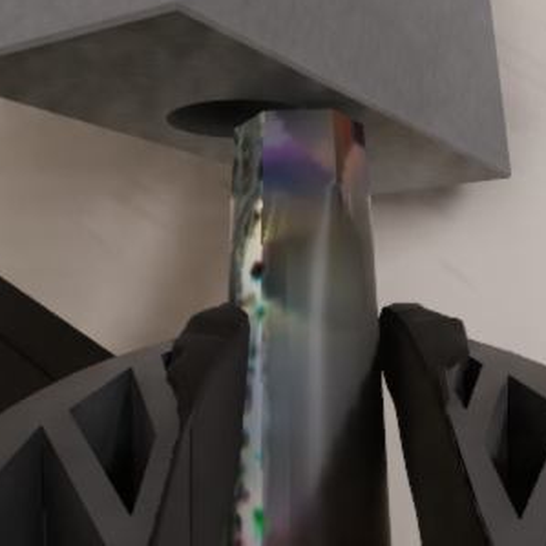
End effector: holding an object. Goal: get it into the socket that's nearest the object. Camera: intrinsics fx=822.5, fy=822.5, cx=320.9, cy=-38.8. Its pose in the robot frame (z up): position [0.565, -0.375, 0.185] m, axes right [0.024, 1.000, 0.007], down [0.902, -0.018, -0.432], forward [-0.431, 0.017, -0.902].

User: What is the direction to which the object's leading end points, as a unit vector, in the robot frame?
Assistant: [-1.00, -0.01, -0.03]
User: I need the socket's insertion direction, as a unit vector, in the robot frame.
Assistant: [-1.00, 0.00, 0.00]
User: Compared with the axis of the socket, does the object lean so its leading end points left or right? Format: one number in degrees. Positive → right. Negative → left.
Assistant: -1
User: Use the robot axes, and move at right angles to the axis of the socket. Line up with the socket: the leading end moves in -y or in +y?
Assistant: -y
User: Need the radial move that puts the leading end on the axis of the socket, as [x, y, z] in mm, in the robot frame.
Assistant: [0.0, -8.4, -2.7]
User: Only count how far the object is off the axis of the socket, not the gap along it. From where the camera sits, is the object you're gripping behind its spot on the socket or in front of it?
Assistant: In front
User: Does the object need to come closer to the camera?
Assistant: No.
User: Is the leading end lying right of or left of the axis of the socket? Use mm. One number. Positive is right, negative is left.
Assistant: 8.3
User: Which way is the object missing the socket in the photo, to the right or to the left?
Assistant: It's missing it to the right.
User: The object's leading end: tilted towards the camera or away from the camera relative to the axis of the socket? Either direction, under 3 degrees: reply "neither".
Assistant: neither
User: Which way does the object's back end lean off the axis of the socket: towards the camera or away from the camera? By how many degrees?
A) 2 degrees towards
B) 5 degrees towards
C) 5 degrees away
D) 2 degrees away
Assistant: A
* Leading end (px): [299, 126]
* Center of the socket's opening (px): [241, 120]
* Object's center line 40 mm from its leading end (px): [306, 453]
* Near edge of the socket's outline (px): [239, 99]
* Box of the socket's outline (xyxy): [166, 99, 316, 138]
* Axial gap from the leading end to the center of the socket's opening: 1.8 mm
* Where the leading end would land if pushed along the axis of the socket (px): [299, 114]
